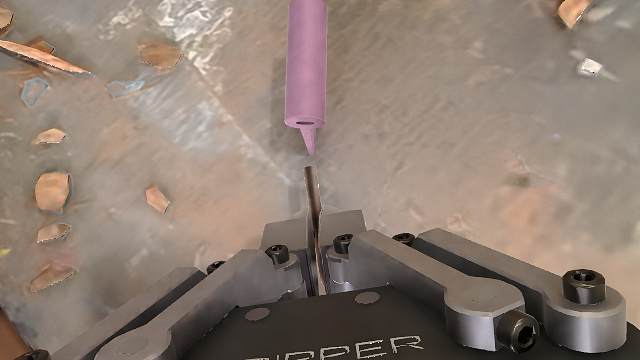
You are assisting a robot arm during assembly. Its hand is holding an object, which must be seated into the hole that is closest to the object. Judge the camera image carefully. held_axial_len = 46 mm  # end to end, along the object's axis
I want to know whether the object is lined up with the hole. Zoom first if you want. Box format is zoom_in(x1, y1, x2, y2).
zoom_in(240, 90, 420, 270)
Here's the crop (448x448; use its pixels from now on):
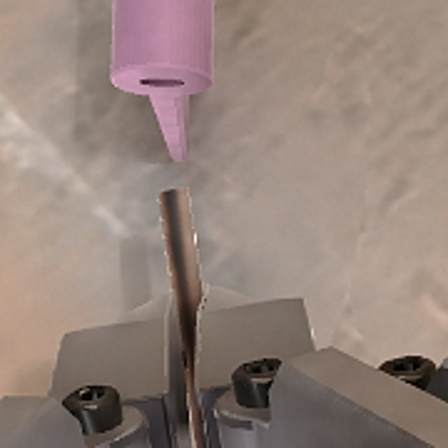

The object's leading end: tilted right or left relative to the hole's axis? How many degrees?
left, 10°

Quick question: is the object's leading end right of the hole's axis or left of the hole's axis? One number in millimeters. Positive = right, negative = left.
+2

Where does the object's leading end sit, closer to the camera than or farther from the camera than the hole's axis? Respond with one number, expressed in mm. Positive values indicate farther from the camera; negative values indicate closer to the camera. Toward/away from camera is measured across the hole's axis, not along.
+8

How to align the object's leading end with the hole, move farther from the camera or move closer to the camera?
closer

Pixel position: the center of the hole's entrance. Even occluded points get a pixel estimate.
(161, 82)

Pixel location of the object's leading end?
(172, 189)

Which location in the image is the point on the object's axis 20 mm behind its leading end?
(194, 324)

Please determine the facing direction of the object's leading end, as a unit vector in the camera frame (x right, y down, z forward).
[-0.16, -0.97, 0.20]

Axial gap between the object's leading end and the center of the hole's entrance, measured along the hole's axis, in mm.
14 mm

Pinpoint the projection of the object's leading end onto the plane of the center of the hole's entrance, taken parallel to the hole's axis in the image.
(174, 98)

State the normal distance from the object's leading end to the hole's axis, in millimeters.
8 mm
